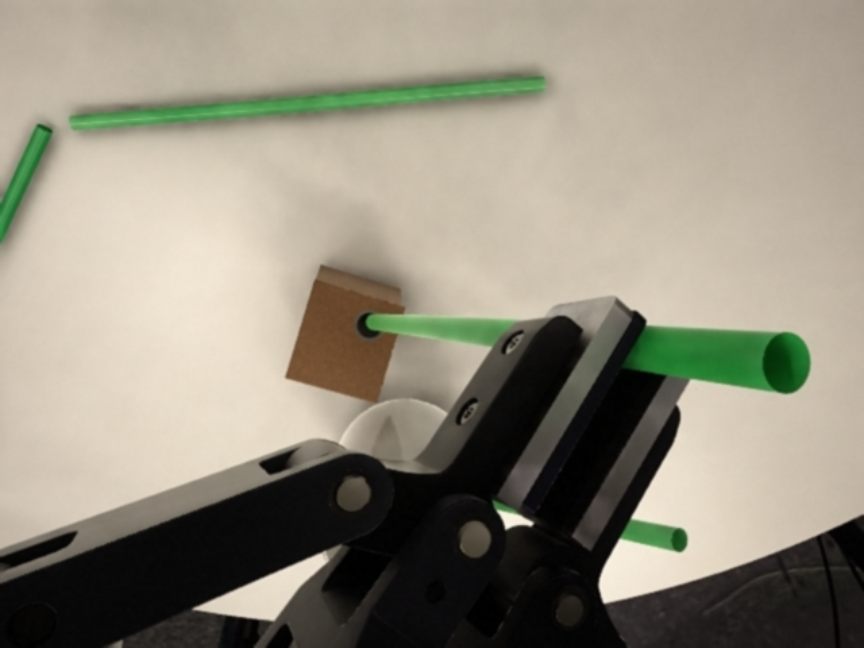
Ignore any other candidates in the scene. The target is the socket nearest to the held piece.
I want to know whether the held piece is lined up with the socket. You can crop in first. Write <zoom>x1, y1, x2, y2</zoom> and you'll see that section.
<zoom>300, 240, 440, 380</zoom>
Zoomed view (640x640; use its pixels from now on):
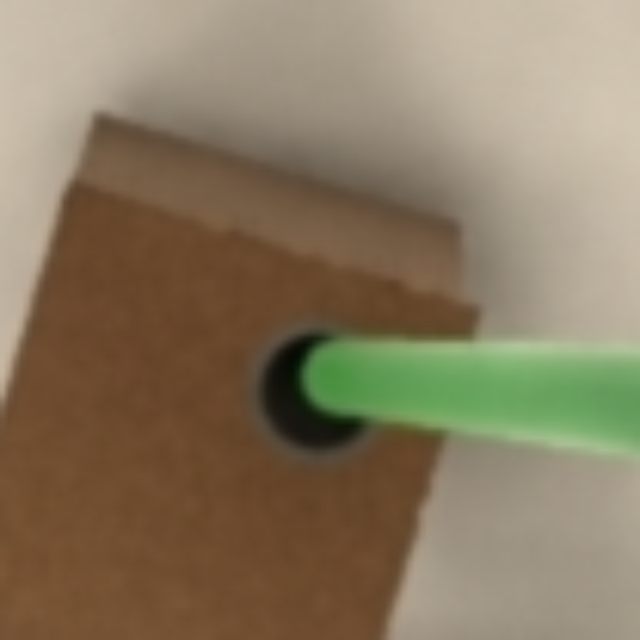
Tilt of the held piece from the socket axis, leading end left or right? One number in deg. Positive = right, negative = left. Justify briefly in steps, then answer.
Leading end at (338, 376)
50 mm back along its center line: (452, 387)
If it were straight, that would be at (378, 384)
The difference has a component of 74.5 px right
At about 10.93 px/mm, that's 74.5 / 10.93 = 6.8 mm
Its tail end leans asin(6.8 / 50) = 8° that way, so its leading end points left
So: -8
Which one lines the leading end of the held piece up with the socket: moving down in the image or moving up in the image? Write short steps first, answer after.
Leading end at (338, 376), socket at (319, 392)
Gap along the axis ≈ 22.4 mm
Pushed straight in, it lands at (323, 373)
Its miss has a component of 19.3 px up in the image
Scale that way ≈ 8.79 px/mm
Offset = 19.3 / 8.79 = 2.2 mm
So: Down
